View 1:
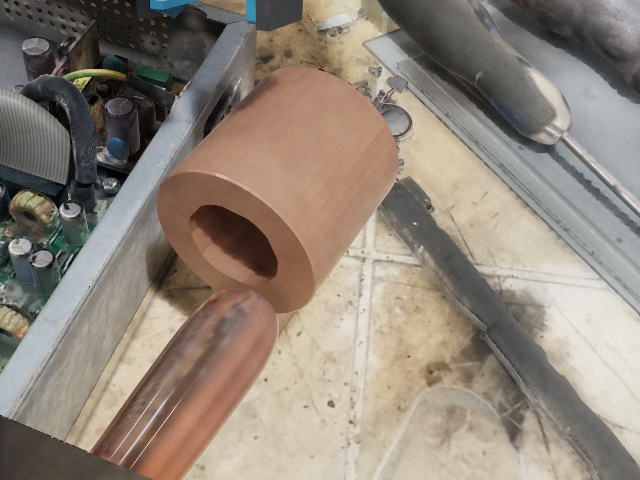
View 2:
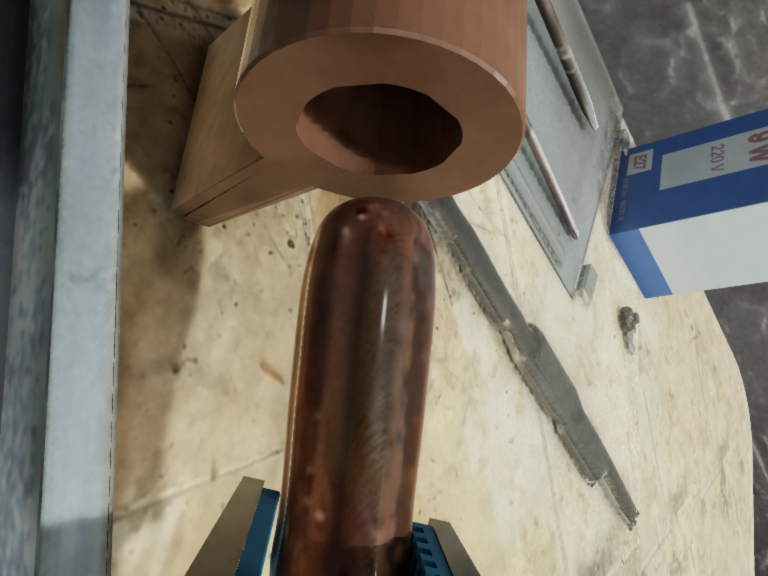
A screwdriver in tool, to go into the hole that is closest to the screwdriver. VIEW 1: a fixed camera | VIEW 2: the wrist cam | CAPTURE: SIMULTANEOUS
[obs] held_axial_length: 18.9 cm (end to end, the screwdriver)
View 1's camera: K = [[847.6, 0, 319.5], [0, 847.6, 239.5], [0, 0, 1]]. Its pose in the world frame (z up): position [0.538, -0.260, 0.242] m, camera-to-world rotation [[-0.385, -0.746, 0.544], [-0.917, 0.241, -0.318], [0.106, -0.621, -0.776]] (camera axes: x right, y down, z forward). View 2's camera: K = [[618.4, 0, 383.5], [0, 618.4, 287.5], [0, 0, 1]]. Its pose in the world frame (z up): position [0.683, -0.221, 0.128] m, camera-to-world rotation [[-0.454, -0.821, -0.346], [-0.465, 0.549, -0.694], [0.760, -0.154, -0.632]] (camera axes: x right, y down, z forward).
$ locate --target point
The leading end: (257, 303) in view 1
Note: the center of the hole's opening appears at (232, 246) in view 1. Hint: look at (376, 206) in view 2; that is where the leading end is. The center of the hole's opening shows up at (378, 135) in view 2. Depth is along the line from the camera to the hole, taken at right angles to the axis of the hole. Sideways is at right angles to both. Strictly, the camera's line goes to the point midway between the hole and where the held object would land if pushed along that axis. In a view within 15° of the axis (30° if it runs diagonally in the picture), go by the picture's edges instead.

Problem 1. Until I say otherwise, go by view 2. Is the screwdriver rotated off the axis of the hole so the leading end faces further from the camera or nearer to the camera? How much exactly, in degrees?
nearer, 1°

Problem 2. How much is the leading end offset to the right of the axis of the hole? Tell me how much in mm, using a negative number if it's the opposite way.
1.1

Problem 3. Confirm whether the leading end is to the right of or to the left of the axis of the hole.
right

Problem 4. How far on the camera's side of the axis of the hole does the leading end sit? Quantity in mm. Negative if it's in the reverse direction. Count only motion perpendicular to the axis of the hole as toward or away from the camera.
-15.5

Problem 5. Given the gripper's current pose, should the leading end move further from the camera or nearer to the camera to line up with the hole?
nearer

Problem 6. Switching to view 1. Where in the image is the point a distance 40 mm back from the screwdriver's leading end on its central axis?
(169, 420)

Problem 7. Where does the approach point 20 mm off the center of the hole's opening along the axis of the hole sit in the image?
(189, 298)

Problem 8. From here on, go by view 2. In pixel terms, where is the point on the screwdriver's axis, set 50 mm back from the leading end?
(349, 470)

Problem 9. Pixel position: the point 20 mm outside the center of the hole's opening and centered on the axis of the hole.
(367, 238)

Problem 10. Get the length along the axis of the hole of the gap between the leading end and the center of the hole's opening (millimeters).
6.0 mm

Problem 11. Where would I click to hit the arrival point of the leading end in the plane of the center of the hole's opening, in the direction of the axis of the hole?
(379, 179)

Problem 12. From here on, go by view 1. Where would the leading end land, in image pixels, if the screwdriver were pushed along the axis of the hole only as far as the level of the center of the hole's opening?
(268, 288)

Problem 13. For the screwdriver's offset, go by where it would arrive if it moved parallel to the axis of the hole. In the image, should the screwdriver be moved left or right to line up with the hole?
Left

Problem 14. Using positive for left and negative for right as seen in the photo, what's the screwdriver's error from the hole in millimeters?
-14.6 mm
